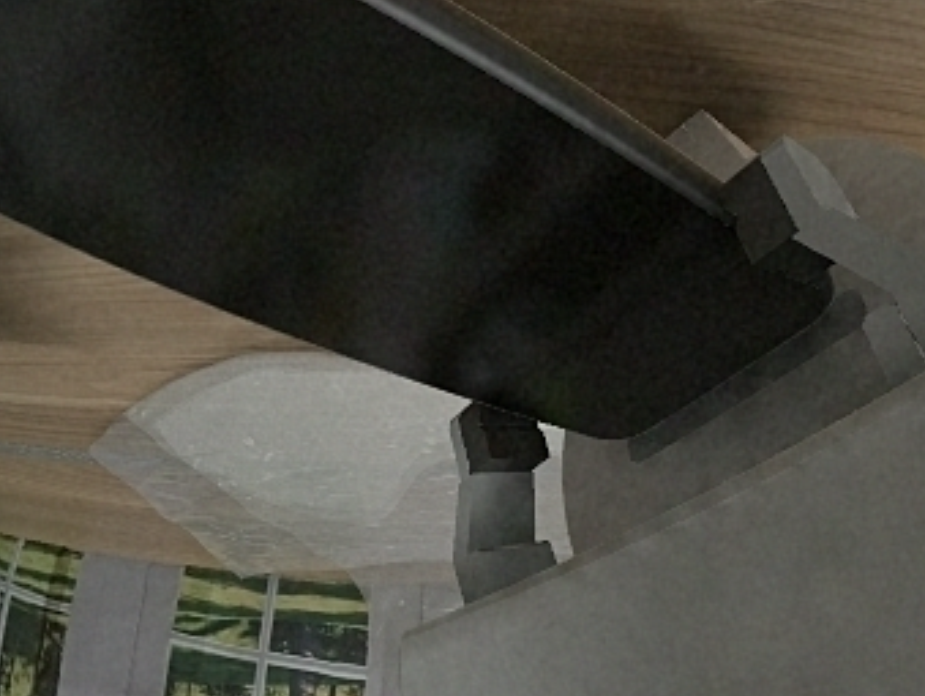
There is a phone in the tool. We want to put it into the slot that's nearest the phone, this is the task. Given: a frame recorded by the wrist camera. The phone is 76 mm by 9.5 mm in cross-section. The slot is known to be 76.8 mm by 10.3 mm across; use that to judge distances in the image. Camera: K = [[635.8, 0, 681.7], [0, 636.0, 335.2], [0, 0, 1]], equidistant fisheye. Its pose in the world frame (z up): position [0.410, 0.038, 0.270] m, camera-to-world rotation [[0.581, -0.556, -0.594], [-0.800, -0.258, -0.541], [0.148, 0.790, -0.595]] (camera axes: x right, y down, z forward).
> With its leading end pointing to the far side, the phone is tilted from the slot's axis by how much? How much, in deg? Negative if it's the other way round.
1

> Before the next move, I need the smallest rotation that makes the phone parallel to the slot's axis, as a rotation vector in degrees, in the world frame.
[-1, 0, 0]

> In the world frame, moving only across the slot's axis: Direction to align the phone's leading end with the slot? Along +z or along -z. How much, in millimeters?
+z, 3.4 mm

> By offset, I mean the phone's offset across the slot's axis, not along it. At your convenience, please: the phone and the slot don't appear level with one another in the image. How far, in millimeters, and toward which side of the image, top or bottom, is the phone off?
Toward the top, 2.6 mm

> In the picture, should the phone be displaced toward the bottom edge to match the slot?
Yes

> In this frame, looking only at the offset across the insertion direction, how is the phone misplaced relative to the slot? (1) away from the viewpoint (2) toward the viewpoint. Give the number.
1

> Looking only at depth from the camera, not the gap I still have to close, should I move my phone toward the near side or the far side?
Toward the near side.

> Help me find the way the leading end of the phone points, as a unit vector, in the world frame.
[-0.16, -0.99, -0.02]

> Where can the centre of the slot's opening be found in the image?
(733, 386)

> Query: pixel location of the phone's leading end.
(724, 370)

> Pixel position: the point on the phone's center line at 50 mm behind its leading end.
(554, 293)

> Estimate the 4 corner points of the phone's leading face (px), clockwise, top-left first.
(636, 412), (822, 286), (833, 316), (640, 440)

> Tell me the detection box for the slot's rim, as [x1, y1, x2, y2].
[629, 295, 863, 460]

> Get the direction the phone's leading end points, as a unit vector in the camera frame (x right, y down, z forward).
[0.69, 0.33, 0.64]

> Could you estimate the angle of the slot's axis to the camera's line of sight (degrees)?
45°

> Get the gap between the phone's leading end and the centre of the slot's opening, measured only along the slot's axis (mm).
2.8 mm

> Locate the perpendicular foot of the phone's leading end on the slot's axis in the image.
(726, 382)

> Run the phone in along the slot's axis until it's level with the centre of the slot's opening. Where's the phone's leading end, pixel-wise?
(731, 373)
